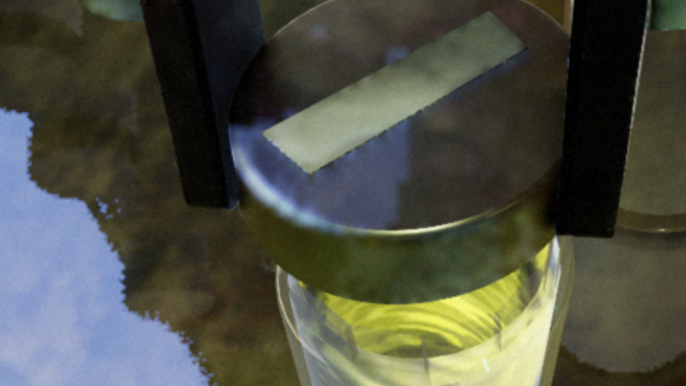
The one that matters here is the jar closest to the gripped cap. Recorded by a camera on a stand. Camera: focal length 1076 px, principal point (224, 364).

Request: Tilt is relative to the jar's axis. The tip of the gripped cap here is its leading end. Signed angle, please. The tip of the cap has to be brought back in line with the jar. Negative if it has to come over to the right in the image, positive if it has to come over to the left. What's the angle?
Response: -2°
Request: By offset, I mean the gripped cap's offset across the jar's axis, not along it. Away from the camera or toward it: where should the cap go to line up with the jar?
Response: Toward it
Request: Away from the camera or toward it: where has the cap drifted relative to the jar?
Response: Away from it
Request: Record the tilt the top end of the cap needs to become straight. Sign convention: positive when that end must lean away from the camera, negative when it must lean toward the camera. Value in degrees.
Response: -6°
